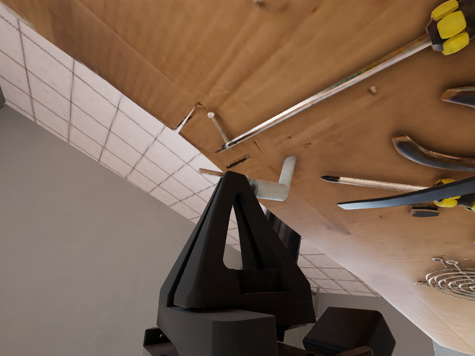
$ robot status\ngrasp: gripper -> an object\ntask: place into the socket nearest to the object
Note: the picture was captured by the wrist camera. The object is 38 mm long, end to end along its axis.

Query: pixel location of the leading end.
[249, 179]
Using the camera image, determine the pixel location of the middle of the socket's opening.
[252, 187]
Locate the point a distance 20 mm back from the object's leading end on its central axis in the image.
[224, 175]
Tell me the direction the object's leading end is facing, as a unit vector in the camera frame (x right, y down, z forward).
[0.84, 0.15, 0.52]
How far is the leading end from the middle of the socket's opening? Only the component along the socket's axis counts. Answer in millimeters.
1.9 mm
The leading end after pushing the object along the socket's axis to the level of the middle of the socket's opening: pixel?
[251, 180]
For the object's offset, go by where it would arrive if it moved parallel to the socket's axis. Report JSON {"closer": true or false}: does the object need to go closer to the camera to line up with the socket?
{"closer": true}
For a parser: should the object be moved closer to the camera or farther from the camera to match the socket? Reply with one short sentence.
It should be moved closer to the camera.
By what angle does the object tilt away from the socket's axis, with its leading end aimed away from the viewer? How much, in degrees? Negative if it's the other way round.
0
